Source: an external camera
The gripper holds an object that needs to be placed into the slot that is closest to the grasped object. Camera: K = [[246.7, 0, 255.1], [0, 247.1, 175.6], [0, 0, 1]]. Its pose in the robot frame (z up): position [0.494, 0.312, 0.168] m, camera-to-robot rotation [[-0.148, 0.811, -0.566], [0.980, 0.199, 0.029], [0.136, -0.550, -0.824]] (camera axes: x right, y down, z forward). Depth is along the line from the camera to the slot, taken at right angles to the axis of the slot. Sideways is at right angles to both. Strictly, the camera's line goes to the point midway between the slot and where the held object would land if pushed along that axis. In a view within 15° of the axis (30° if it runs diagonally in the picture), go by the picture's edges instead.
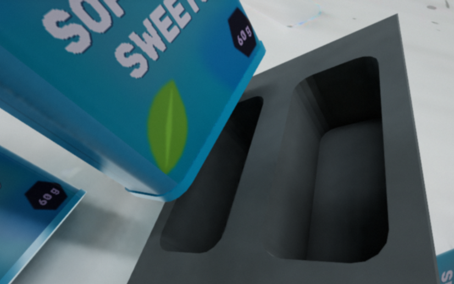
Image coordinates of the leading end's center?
[203, 113]

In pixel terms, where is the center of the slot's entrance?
[216, 163]

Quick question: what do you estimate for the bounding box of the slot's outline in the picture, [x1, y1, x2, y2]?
[153, 92, 266, 254]

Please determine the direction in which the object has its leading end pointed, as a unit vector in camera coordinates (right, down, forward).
[0.47, 0.56, 0.68]

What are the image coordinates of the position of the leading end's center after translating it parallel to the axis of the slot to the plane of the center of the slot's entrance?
[231, 144]

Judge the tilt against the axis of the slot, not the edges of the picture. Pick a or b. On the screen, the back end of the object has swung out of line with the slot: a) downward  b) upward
b

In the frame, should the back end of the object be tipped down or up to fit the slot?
down

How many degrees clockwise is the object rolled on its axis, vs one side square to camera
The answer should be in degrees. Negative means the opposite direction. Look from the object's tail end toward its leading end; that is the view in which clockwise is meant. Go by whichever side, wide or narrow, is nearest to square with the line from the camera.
-35

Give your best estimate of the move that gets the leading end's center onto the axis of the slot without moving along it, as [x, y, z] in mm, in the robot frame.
[9.7, -5.3, -4.5]

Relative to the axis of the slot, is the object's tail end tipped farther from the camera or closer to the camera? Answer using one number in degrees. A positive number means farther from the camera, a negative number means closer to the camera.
-3

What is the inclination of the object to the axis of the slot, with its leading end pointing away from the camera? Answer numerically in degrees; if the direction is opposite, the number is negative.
3

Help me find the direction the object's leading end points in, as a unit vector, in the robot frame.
[0.00, 0.59, -0.80]

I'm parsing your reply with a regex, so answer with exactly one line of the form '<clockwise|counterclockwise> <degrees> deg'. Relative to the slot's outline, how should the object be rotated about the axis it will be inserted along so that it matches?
counterclockwise 10 deg

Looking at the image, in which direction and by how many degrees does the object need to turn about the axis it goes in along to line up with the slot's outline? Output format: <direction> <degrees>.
counterclockwise 10

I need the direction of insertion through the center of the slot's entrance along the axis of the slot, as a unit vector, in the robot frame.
[0.00, 0.64, -0.77]
